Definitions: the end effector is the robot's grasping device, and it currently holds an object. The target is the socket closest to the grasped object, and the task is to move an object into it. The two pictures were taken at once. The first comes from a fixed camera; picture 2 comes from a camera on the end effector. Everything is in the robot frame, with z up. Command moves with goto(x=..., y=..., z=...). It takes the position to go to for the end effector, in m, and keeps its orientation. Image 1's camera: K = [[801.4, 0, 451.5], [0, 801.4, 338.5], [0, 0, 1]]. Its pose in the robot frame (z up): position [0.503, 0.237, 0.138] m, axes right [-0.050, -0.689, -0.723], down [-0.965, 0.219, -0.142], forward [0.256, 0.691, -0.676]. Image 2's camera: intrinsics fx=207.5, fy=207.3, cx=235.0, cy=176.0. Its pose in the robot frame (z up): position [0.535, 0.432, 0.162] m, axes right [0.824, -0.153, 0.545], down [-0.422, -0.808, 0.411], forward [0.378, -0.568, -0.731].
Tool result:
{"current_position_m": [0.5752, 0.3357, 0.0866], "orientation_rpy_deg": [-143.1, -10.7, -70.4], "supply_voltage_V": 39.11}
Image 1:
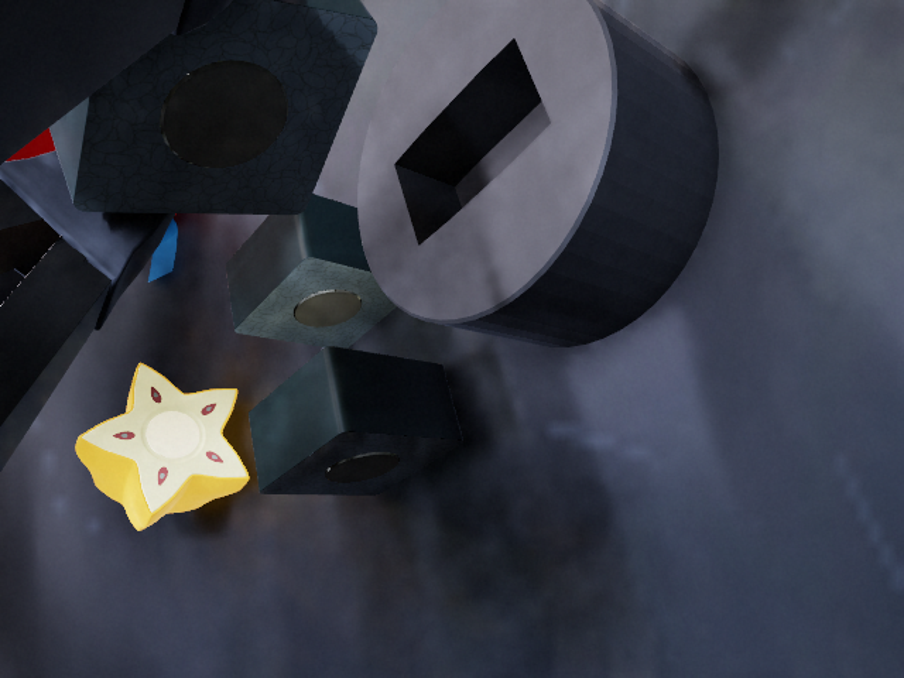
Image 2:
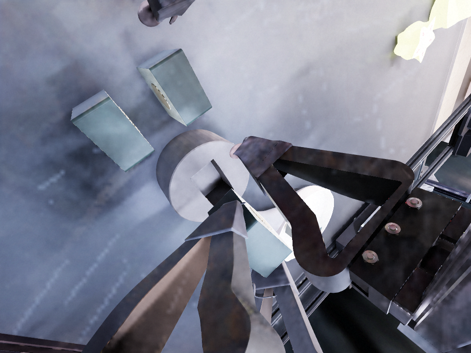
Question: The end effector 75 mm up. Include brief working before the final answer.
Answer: Now at [0.5752, 0.3357, 0.0866]
Move by [0.0000, 0.0000, 0.0750]
x: 0.5752 + 0.0000 = 0.5752
y: 0.3357 + 0.0000 = 0.3357
z: 0.0866 + 0.0750 = 0.1616
Answer: goto(x=0.5752, y=0.3357, z=0.1616)
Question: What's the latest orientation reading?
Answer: [-143.1, -10.7, -70.4]
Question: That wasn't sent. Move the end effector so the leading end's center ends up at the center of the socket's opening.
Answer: goto(x=0.5784, y=0.3386, z=0.0494)
